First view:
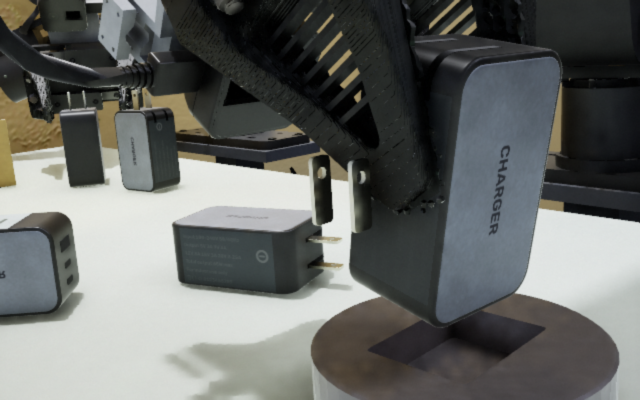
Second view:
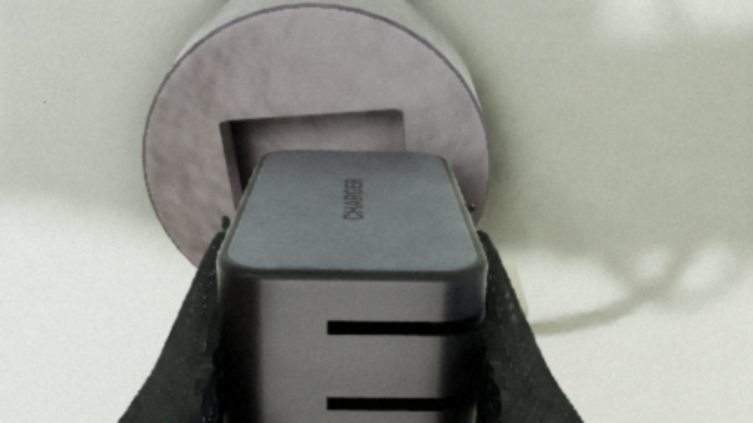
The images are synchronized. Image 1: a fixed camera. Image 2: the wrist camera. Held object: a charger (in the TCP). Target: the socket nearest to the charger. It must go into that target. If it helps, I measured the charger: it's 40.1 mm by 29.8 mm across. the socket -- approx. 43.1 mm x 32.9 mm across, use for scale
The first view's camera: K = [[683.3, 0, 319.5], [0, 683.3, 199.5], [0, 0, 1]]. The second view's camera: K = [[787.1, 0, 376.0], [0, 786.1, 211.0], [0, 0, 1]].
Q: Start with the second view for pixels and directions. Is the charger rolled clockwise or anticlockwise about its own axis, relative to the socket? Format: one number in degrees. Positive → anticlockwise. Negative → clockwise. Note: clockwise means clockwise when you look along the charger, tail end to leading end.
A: -5.7
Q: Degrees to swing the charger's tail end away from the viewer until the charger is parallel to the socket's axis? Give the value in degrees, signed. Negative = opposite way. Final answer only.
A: 10.4
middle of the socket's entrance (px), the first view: (458, 338)
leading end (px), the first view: (436, 290)
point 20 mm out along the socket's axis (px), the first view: (456, 272)
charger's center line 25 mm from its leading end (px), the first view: (447, 204)
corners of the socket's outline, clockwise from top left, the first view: (365, 350), (452, 303), (547, 327), (465, 385)
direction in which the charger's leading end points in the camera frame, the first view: [-0.05, 0.93, 0.36]
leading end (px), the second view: (353, 213)
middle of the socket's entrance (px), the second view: (317, 177)
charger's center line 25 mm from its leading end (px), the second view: (352, 256)
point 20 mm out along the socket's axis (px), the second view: (312, 218)
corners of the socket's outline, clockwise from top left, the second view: (218, 121), (402, 108), (409, 228), (240, 240)
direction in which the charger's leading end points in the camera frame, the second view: [-0.02, -0.34, 0.94]
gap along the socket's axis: 17.3 mm
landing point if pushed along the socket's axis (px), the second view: (354, 177)
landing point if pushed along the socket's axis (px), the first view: (438, 349)
